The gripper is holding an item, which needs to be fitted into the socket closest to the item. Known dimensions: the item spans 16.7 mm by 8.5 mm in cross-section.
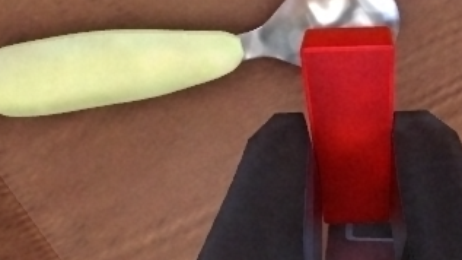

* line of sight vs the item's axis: 38 degrees
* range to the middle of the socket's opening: 10.1 cm
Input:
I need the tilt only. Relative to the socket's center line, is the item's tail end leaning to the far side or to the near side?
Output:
near side
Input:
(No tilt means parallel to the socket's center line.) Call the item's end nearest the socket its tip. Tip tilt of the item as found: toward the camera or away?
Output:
As found, the tip is tilted 8° away from the camera.
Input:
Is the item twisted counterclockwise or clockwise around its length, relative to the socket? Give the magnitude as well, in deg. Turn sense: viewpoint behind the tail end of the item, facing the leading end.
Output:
counterclockwise, 1 degree
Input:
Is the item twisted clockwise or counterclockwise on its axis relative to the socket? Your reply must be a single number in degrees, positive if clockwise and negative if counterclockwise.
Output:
-1
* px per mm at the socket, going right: 3.8
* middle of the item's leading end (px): (356, 210)
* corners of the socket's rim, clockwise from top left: (352, 206), (421, 208), (427, 239), (351, 237)
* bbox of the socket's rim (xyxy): [351, 206, 427, 239]
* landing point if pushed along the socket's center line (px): (356, 221)
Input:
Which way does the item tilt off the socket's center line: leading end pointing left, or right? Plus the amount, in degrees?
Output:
right, 4 degrees
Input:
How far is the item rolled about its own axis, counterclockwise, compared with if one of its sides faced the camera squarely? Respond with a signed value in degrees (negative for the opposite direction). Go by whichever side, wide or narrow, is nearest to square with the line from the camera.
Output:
-2
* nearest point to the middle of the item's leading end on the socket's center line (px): (389, 211)
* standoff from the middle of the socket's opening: 3.7 mm
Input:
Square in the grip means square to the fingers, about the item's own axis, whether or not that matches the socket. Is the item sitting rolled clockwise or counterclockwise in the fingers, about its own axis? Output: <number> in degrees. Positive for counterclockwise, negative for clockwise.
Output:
-1
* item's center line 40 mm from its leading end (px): (350, 77)
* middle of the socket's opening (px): (388, 222)
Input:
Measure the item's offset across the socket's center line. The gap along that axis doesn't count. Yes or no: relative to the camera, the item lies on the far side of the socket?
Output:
No
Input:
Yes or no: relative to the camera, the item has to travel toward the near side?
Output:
No
